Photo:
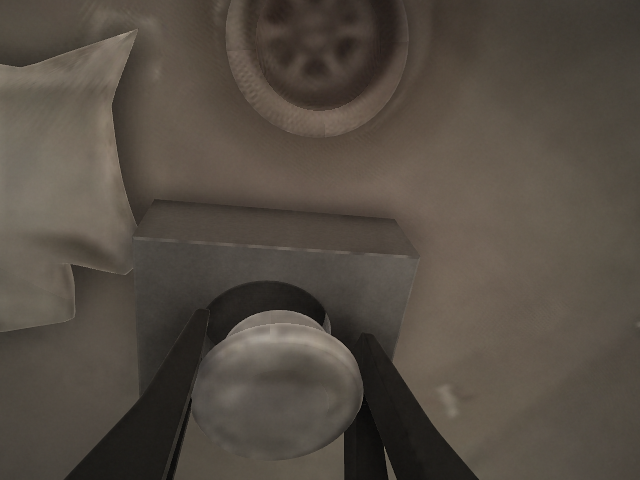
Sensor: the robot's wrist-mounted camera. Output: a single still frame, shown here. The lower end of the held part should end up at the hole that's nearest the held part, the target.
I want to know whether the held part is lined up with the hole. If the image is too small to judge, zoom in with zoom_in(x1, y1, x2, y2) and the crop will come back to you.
zoom_in(130, 200, 410, 480)
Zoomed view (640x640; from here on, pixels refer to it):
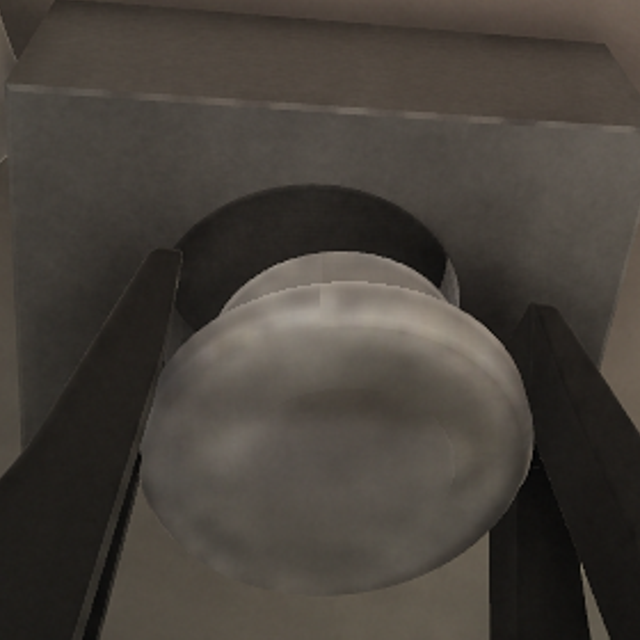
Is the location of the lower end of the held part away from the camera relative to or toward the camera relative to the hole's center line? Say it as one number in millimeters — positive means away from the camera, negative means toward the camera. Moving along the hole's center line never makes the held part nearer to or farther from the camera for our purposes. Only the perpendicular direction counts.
2.8
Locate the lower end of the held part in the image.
(336, 353)
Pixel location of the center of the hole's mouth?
(308, 315)
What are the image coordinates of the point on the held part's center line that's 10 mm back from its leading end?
(338, 414)
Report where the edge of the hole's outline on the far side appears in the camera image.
(312, 429)
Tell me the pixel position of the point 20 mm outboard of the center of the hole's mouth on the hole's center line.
(310, 436)
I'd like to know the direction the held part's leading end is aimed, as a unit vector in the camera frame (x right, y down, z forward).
[-0.11, -0.45, 0.88]
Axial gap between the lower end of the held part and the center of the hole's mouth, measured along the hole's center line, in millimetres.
4.1 mm
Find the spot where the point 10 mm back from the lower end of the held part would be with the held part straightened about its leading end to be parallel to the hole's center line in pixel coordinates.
(339, 413)
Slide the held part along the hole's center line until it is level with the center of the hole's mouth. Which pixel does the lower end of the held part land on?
(335, 331)
